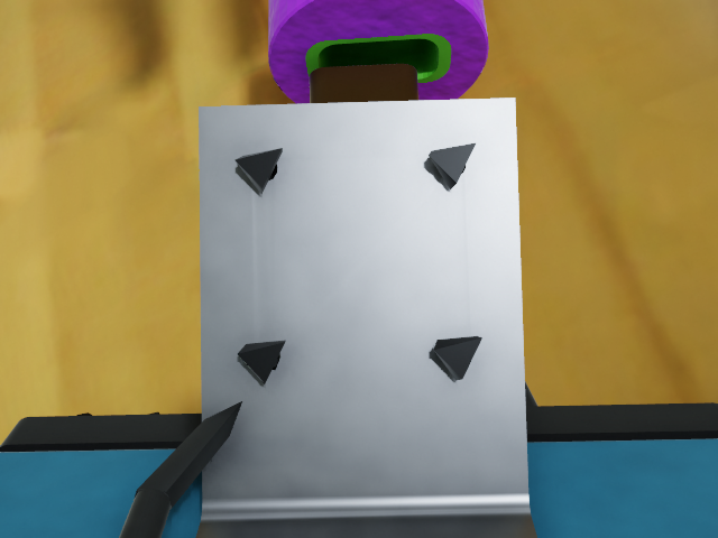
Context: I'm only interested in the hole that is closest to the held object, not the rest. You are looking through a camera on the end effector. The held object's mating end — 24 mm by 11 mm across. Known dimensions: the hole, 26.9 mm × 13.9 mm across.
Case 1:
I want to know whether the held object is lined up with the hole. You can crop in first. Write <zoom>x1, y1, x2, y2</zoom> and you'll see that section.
<zoom>190, 0, 460, 270</zoom>
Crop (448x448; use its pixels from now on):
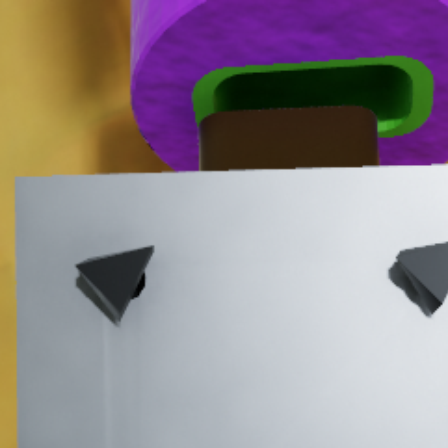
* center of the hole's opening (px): (313, 103)
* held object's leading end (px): (288, 129)
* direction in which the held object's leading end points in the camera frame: [-0.02, -0.95, 0.30]
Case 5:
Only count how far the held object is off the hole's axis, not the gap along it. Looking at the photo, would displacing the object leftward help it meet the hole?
No
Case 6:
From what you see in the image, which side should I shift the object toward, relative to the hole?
The right
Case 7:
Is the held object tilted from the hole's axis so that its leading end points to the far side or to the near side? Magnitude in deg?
7.7° to the near side
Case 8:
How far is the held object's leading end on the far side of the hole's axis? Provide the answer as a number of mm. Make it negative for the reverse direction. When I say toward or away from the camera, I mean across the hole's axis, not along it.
1.1
